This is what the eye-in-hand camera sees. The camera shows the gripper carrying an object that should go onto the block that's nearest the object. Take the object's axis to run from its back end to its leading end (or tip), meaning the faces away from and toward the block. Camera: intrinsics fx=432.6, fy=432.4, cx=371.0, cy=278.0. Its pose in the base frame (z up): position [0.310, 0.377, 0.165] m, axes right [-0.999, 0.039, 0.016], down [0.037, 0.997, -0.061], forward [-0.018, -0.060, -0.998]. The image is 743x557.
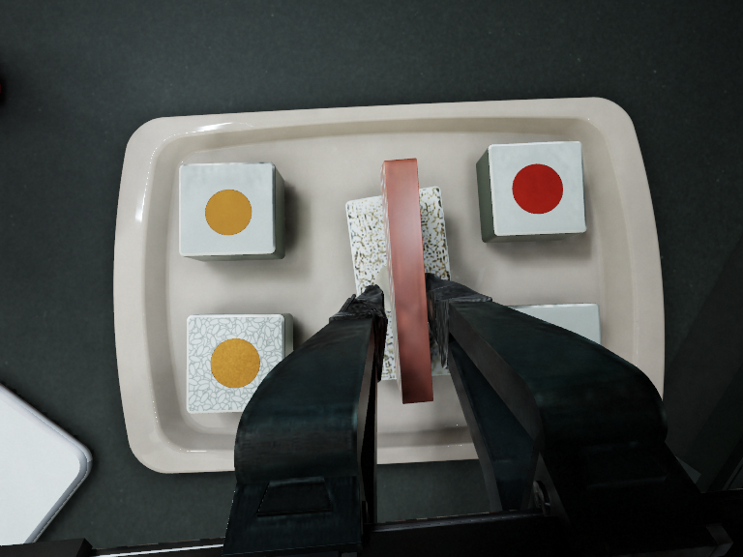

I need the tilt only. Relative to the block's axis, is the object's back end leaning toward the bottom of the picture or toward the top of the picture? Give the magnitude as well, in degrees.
Down, 11 degrees

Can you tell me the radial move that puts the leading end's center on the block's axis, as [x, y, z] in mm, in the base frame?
[-1.5, 2.0, 0.0]

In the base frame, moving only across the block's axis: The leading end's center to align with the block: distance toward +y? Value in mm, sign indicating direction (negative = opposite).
2.0

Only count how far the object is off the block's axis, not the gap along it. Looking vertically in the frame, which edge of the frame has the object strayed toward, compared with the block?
The top edge

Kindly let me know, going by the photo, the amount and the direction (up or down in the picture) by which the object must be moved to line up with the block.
Down, 1.9 mm

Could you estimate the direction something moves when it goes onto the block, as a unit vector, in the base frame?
[0.00, 0.00, -1.00]

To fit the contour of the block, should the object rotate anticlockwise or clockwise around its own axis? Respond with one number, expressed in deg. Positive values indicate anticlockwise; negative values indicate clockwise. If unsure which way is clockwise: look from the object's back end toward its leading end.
1

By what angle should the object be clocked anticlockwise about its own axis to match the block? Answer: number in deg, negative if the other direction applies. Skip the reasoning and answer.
1

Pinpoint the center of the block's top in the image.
(403, 283)

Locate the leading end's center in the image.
(401, 276)

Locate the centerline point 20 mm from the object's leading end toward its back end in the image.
(407, 284)

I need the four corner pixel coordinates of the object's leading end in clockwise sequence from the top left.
(379, 169), (407, 167), (422, 376), (396, 378)

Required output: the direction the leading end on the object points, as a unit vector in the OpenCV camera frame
[-0.03, -0.13, 0.99]

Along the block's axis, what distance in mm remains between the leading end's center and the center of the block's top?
Hard to tell when looking along the axis: probably 0 to 16 mm. A look from the side would settle it.

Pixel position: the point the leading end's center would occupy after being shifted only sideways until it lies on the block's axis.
(405, 281)

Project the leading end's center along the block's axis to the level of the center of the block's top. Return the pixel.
(399, 278)
